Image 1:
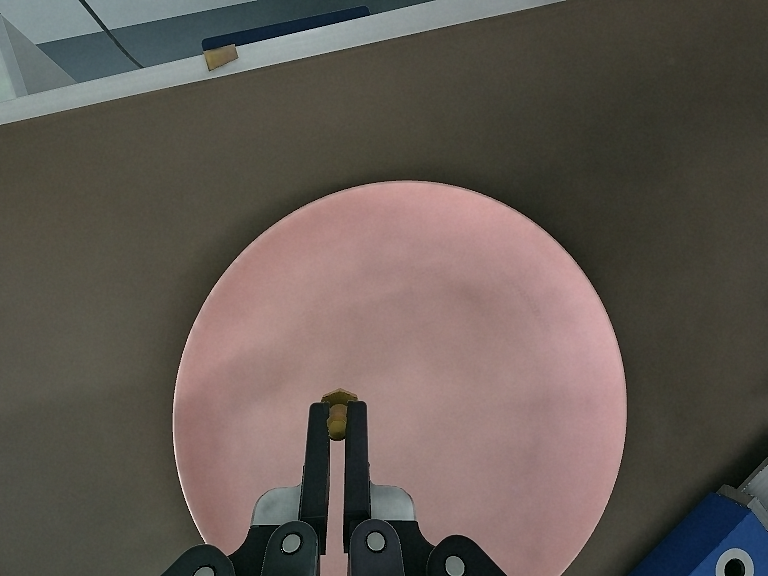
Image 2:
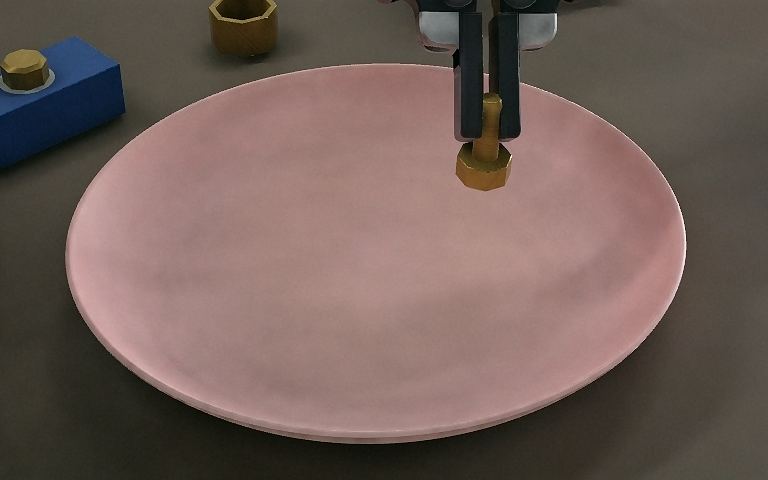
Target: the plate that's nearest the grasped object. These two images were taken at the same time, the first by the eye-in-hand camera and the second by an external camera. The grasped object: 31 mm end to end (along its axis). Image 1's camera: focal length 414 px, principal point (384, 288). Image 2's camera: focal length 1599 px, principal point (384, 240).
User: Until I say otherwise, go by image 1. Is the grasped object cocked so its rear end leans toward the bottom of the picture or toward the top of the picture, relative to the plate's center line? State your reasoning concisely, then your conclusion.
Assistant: Leading end at (339, 411)
30 mm back along its center line: (337, 428)
If it were straight, that would be at (342, 435)
The difference has a component of 7.3 px toward the top of the picture
At about 3.36 px/mm, that's 7.3 / 3.36 = 2.2 mm
Its rear end leans asin(2.2 / 30) = 4° that way, so its leading end points toward the bottom of the picture
Answer: Up

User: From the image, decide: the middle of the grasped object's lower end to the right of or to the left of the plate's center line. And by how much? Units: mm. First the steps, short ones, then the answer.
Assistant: Leading end at (339, 411), plate at (419, 408)
Gap along the axis ≈ 18.2 mm
Pushed straight in, it lands at (338, 400)
Its miss has a component of 80.7 px left
Scale that way ≈ 2.35 px/mm
Offset = 80.7 / 2.35 = 34.3 mm
Answer: Left, 34.3 mm

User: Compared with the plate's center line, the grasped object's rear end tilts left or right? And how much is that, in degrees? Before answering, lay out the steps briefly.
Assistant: Leading end at (339, 411)
30 mm back along its center line: (337, 428)
If it were straight, that would be at (342, 435)
The difference has a component of 5.3 px left
At about 3.33 px/mm, that's 5.3 / 3.33 = 1.6 mm
Its rear end leans asin(1.6 / 30) = 3° that way, so its leading end points right
Answer: Left, 3°

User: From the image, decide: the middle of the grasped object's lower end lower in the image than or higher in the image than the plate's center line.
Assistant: Higher
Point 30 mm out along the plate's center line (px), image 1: (437, 428)
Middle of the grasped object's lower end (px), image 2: (482, 177)
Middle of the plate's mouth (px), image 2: (373, 222)
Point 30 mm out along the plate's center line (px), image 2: (371, 144)
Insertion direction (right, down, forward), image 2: [0.01, 0.80, 0.60]
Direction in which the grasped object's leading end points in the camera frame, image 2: [-0.05, 0.76, 0.65]
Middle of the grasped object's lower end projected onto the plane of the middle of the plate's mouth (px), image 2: (481, 224)
